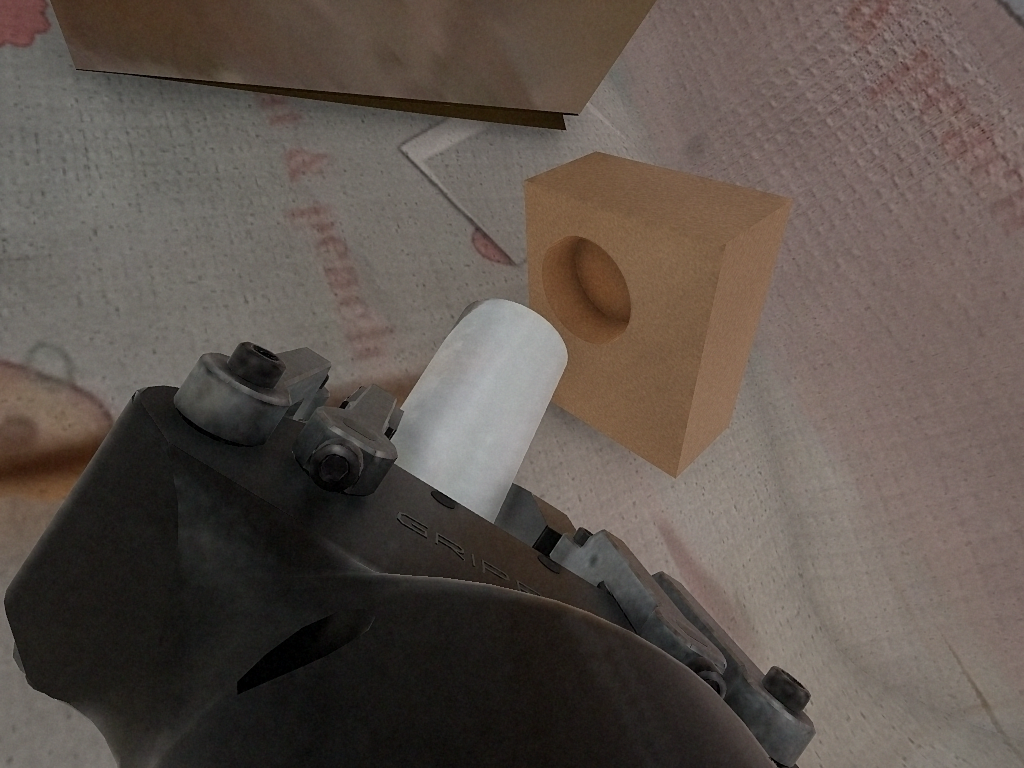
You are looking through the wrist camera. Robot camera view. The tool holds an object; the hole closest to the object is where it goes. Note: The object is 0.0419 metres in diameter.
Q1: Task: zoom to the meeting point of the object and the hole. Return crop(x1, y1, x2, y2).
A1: crop(260, 90, 790, 620)
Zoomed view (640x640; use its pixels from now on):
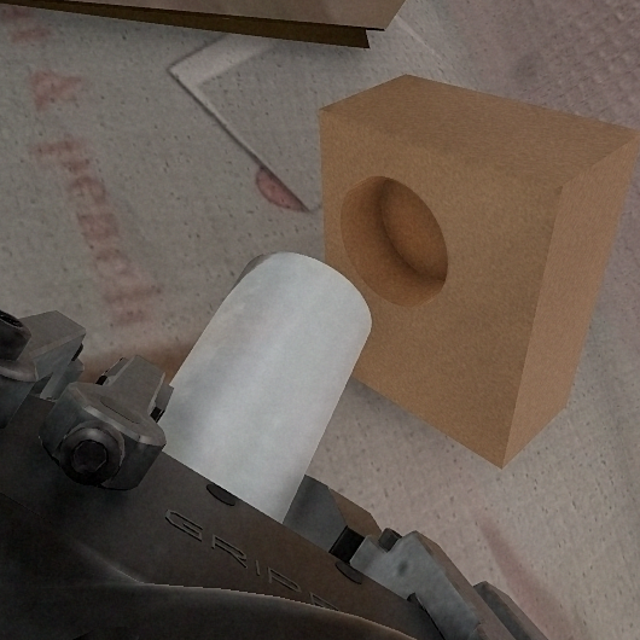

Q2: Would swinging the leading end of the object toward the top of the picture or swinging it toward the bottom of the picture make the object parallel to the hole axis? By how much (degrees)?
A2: Down, 24°

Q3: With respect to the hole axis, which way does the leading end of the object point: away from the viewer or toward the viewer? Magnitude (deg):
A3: Away, 8°

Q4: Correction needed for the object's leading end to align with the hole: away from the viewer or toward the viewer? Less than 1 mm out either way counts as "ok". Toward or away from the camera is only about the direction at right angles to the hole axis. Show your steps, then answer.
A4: Leading end at [305, 304], hole at [390, 244]
Gap along the axis ≈ 35.9 mm
Pushed straight in, it lands at [384, 256]
Its miss has a component of 11.1 px away from the viewer
Scale that way ≈ 2.07 px/mm
Offset = 11.1 / 2.07 = 5.4 mm
So: Toward
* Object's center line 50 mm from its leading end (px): [230, 441]
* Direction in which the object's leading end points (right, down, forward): [0.39, -0.75, 0.53]
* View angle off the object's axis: 54°
